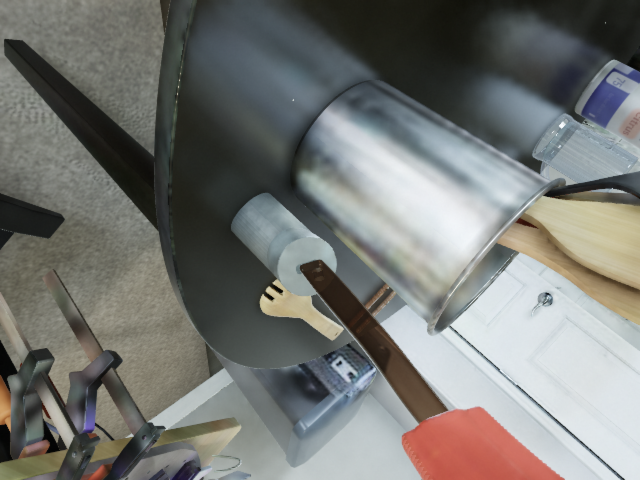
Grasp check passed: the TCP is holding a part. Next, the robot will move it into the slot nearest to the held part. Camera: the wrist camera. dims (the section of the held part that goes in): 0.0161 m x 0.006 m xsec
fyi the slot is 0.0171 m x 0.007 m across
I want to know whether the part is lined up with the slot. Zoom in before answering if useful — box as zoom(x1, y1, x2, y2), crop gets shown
zoom(270, 220, 370, 320)
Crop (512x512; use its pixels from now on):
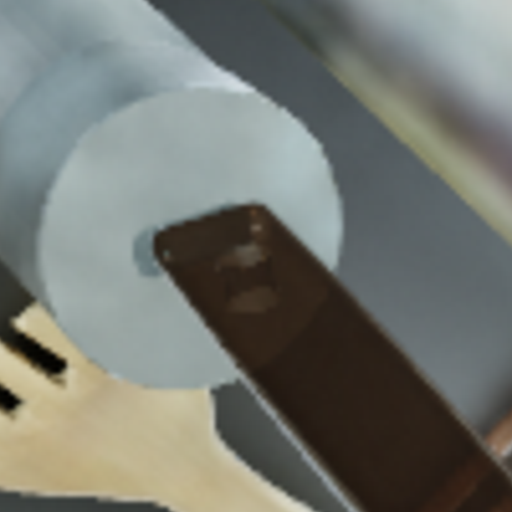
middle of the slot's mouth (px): (193, 240)
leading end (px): (207, 230)
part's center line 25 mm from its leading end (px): (261, 293)
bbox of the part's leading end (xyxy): [149, 199, 265, 263]
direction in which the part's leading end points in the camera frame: [-0.27, -0.25, 0.93]
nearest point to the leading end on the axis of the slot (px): (219, 263)
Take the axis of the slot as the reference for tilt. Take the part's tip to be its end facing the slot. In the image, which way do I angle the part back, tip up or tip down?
Tip down
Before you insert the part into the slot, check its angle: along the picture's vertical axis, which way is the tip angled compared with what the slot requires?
Up
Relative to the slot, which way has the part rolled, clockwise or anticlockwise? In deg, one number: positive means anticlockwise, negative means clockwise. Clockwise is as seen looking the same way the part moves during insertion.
0
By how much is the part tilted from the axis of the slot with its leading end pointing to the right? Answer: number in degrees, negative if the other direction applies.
+2
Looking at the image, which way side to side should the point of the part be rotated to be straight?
Left
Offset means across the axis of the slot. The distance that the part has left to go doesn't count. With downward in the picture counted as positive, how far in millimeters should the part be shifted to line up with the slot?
+4.5 mm
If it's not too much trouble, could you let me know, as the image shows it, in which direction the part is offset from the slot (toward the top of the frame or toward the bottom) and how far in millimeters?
Toward the top of the frame, 4.5 mm
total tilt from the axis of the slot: 3°
